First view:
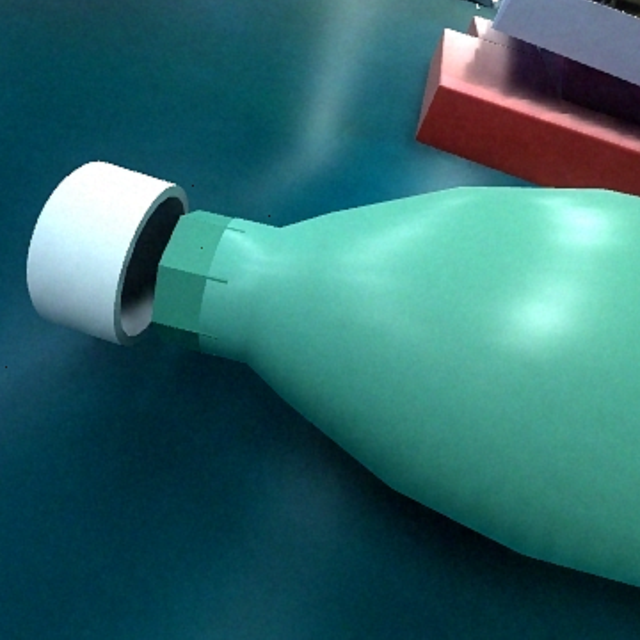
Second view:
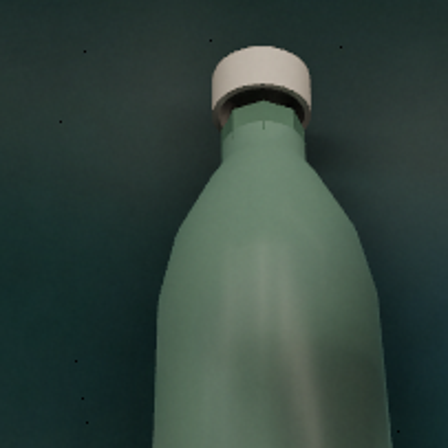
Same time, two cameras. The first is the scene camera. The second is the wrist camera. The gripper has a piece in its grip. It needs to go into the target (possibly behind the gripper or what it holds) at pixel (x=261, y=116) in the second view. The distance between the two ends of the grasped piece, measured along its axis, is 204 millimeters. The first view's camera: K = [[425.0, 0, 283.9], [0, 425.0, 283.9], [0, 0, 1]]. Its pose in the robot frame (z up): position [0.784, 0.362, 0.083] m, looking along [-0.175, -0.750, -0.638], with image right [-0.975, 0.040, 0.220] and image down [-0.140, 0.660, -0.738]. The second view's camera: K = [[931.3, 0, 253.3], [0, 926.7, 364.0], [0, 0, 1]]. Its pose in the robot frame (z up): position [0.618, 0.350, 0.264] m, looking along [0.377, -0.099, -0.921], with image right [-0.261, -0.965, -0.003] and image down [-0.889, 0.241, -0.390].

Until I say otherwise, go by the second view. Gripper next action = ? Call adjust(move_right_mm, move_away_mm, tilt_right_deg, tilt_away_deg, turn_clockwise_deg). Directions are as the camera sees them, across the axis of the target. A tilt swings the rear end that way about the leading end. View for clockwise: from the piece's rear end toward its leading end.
adjust(-0.3, -0.4, -1, 5, 0)
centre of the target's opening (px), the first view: [156, 266]
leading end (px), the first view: [181, 275]
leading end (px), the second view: [262, 129]
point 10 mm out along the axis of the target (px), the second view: [262, 143]
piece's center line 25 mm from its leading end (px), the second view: [264, 195]
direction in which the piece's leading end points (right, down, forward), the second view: [-0.02, -0.89, 0.46]
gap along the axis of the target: 5 mm
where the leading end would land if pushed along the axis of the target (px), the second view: [262, 117]
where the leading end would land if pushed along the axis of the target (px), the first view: [157, 267]
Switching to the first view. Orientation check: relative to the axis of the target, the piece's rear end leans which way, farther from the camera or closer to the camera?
closer
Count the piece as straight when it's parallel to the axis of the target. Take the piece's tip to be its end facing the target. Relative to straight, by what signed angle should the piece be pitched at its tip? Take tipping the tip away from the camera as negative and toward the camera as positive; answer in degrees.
+3°
